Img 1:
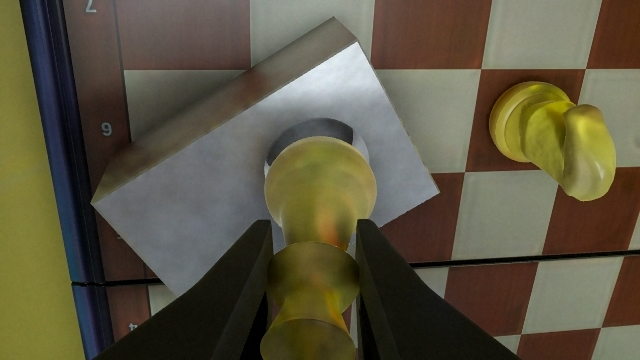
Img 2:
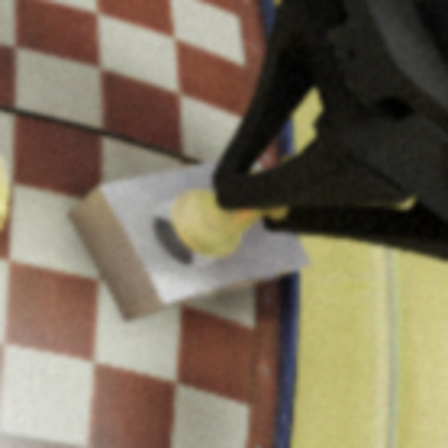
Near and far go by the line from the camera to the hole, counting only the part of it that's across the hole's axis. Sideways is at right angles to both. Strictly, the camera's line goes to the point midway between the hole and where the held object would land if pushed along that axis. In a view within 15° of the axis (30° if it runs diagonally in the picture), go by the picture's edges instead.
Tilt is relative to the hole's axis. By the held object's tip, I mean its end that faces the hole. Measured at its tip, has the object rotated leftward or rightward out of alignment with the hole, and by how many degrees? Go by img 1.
Rightward, 14°

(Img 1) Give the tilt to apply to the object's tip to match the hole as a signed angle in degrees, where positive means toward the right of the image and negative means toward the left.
-14°

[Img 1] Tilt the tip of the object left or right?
Left

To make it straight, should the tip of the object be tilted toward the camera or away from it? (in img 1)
The tip should be tilted 5° away from the camera.

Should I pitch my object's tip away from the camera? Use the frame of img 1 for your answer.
Yes.

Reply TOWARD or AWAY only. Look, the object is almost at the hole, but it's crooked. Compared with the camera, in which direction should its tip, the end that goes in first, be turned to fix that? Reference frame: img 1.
AWAY
